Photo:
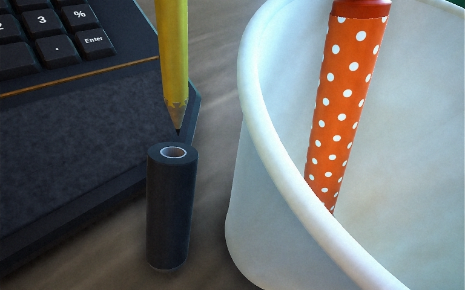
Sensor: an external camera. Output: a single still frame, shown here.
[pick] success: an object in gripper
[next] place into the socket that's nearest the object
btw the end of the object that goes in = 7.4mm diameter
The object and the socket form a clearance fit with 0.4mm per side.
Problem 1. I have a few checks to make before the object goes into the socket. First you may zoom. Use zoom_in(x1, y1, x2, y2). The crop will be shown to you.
zoom_in(90, 40, 230, 180)
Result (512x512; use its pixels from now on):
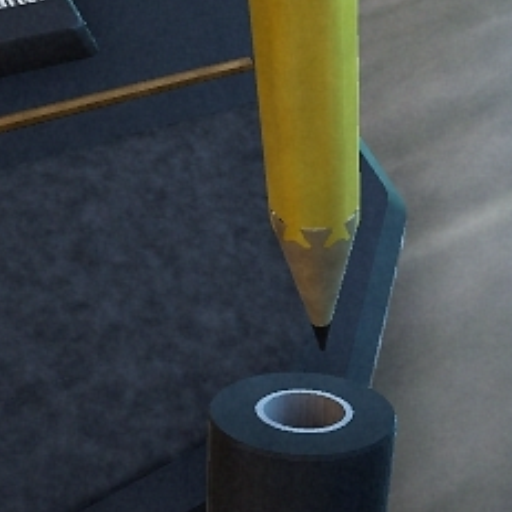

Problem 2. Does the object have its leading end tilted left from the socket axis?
No

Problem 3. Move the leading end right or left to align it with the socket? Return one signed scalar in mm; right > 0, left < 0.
-1.3

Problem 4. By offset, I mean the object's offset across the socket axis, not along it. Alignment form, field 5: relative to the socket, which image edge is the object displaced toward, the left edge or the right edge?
Right edge

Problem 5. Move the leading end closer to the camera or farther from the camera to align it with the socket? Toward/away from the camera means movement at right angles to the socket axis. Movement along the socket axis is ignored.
Farther

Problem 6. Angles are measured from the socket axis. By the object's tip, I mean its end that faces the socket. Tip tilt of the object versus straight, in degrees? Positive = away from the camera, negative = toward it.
+22°

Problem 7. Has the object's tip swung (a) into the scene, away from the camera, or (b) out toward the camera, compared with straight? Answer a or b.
a

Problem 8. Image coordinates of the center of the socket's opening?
(305, 410)

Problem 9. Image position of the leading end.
(322, 348)

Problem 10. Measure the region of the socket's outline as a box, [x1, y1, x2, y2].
[262, 392, 346, 429]

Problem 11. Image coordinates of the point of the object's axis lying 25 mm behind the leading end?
(310, 124)

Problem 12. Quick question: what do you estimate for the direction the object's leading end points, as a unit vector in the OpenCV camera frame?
[-0.11, 0.68, 0.73]

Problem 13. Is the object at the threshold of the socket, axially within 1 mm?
No

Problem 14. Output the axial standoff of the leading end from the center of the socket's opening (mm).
7.9 mm

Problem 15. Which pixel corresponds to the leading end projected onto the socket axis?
(309, 339)

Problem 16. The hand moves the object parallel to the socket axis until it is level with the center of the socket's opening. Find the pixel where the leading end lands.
(317, 420)
